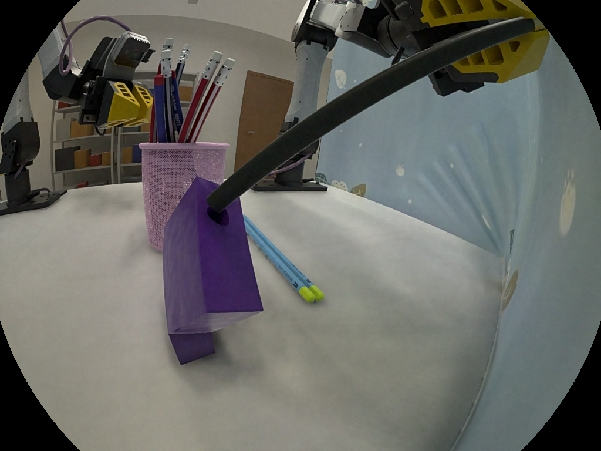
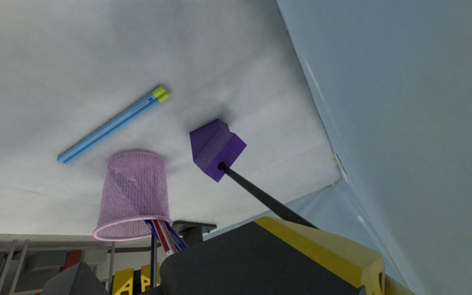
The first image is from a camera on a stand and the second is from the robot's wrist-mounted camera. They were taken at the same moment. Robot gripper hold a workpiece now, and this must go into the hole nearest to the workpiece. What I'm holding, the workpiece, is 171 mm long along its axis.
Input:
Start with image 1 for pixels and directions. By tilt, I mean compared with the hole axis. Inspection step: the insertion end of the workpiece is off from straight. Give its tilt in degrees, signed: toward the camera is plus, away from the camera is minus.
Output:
5°
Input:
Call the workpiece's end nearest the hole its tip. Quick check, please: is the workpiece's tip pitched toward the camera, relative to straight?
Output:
Yes
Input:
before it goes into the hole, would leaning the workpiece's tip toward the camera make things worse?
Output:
yes
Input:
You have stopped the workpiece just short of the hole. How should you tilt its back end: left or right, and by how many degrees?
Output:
Left, 7°
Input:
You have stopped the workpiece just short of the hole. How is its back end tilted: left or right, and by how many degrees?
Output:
Right, 7°
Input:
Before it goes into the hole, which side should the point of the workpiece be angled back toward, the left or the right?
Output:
It should be angled back toward the right.
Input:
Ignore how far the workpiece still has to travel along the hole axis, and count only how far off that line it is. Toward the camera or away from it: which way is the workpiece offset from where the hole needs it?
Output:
Toward
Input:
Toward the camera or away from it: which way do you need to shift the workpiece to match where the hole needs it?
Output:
Away
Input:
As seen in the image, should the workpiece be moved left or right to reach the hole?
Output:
Right
